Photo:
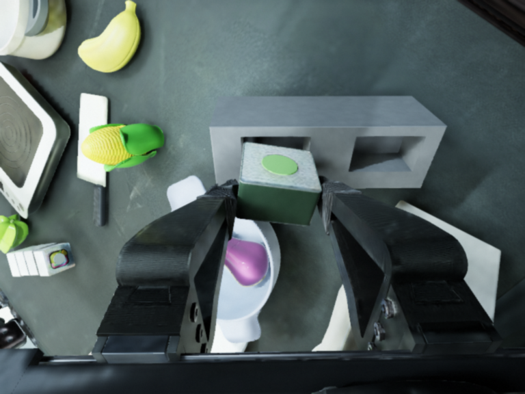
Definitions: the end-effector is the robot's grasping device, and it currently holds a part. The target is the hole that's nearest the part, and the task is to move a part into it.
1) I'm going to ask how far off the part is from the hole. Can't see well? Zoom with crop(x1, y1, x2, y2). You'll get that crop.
crop(190, 90, 320, 220)
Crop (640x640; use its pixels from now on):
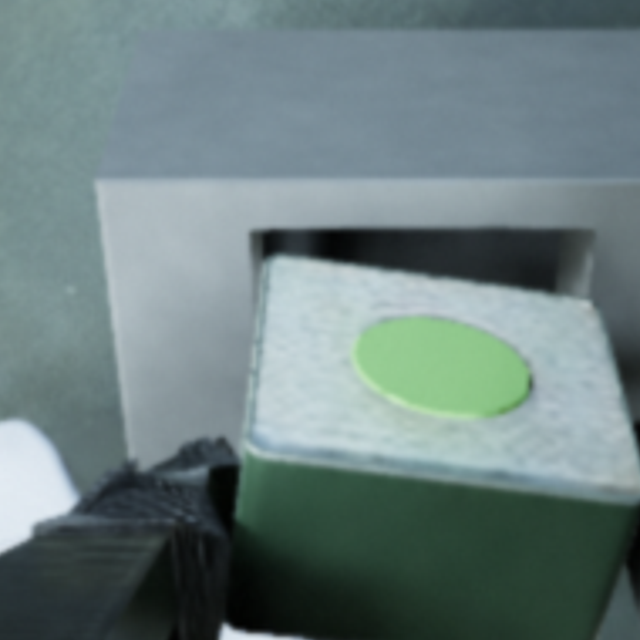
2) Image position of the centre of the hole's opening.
(419, 319)
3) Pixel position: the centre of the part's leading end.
(416, 357)
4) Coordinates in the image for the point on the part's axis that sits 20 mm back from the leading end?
(422, 458)
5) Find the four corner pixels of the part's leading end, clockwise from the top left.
(266, 250), (598, 297), (552, 454), (245, 414)
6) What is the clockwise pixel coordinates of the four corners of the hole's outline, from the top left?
(249, 228), (596, 227), (575, 403), (258, 404)
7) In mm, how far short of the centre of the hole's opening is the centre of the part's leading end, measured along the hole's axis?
8.0 mm
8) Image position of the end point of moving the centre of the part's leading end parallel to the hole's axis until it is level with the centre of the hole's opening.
(413, 322)
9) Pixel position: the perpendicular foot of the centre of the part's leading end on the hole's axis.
(422, 354)
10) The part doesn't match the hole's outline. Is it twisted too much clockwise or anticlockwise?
clockwise
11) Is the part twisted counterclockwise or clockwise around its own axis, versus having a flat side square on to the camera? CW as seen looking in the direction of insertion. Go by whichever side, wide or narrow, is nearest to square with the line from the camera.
Clockwise
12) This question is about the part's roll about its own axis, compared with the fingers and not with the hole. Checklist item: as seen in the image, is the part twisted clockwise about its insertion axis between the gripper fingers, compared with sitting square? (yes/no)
Yes
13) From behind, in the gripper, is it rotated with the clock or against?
with
